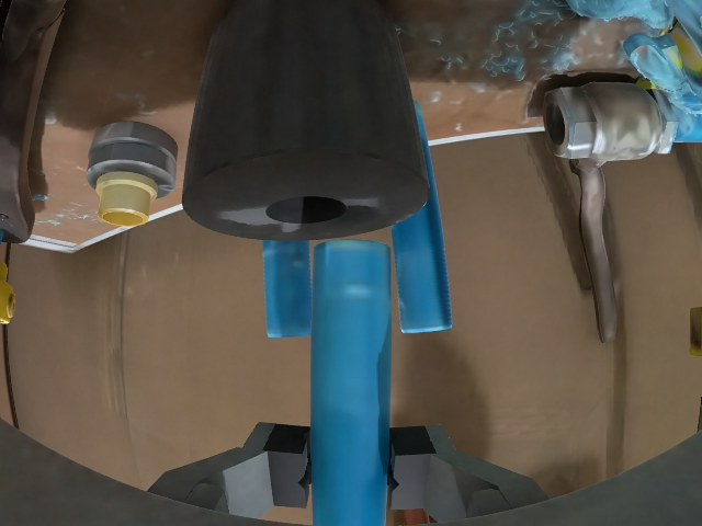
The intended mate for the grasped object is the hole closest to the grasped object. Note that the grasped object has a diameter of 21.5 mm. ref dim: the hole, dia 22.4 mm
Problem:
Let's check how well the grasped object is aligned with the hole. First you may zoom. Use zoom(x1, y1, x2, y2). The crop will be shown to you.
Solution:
zoom(130, 106, 550, 526)
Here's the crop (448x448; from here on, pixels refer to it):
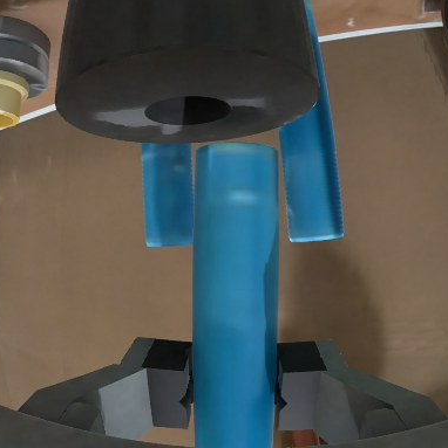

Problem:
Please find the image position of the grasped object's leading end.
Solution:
(236, 151)

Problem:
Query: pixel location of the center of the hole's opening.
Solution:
(188, 112)

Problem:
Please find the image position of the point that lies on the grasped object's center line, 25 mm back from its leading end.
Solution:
(235, 249)

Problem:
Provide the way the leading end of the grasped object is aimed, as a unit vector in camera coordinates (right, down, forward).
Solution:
[0.01, -0.98, 0.19]

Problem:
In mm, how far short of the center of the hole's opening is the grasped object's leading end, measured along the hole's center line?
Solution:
10.7 mm

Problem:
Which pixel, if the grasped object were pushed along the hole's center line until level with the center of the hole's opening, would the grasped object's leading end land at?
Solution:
(233, 112)

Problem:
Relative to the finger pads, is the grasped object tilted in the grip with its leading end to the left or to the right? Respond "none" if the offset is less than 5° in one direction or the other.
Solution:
none

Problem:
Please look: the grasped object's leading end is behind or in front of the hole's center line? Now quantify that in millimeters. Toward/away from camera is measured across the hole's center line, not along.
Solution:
2.7 mm behind

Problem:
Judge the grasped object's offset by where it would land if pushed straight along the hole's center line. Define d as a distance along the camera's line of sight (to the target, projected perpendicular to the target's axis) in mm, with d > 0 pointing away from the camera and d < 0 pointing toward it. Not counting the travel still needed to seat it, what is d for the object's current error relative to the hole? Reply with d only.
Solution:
2.7

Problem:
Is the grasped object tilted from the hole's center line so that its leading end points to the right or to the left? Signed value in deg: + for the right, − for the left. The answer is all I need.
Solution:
5

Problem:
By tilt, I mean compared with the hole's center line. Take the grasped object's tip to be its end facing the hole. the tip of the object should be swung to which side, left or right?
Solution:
left

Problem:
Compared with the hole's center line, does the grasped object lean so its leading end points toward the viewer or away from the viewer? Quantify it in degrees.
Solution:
1° away

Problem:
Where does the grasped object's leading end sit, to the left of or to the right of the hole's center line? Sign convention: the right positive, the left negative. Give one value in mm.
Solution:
12.0

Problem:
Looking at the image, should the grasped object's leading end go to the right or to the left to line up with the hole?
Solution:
Left

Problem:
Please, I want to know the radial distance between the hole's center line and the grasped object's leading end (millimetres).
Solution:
12.3
